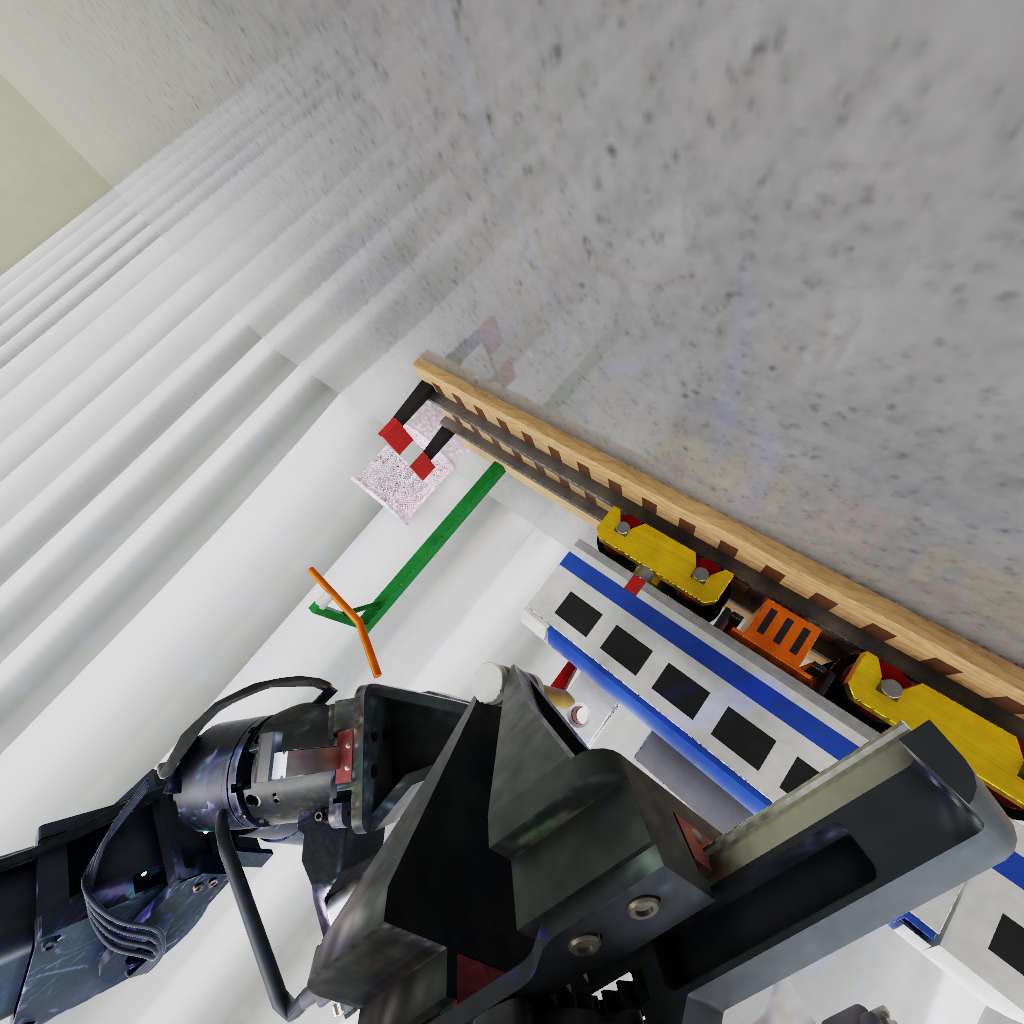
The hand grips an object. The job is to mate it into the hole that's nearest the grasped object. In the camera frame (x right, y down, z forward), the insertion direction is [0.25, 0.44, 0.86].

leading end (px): [571, 701]
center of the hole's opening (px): [578, 715]
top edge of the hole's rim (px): [577, 703]
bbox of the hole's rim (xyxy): [568, 704, 589, 726]
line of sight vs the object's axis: 29°
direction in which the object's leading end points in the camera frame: [0.58, 0.42, 0.70]
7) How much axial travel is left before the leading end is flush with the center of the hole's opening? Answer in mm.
Unclear from nearly end-on: probably 7 to 32 mm. A side view would help.
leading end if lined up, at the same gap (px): [573, 713]
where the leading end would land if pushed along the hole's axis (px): [576, 703]
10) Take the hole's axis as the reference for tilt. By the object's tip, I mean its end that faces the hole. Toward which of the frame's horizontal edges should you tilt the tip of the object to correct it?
Toward the top edge
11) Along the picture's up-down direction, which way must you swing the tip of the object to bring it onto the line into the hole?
Upward
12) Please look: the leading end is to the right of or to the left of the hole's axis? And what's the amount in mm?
1 mm left
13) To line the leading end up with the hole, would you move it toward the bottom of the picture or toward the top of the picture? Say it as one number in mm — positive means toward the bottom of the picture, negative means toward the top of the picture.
+5
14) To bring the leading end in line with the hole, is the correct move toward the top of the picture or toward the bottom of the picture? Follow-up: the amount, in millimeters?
5 mm down
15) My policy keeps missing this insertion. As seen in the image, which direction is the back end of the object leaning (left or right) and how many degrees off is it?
Left, 21 degrees
